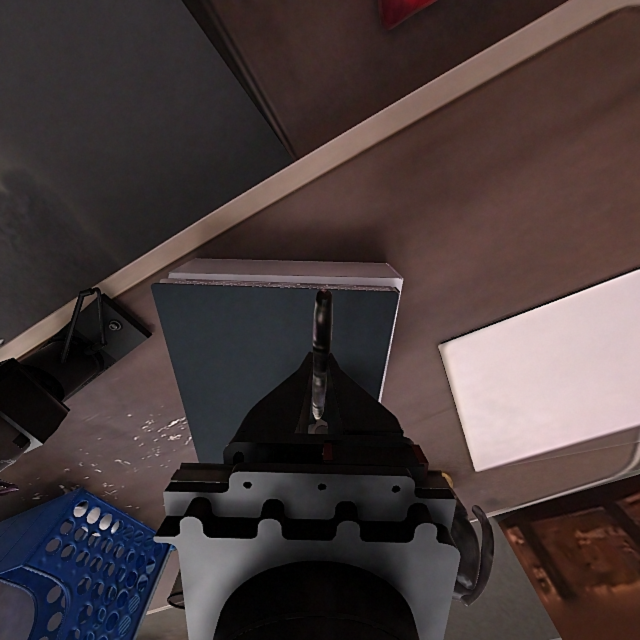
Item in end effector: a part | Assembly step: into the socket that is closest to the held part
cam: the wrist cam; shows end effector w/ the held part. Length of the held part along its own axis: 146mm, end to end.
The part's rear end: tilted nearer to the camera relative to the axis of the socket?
Yes
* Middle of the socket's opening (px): [322, 432]
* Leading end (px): [317, 418]
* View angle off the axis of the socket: 24 deg
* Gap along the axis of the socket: 32.2 mm
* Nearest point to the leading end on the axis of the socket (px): [324, 416]
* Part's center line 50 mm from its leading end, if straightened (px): [319, 386]
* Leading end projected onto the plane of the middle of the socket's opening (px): [316, 434]
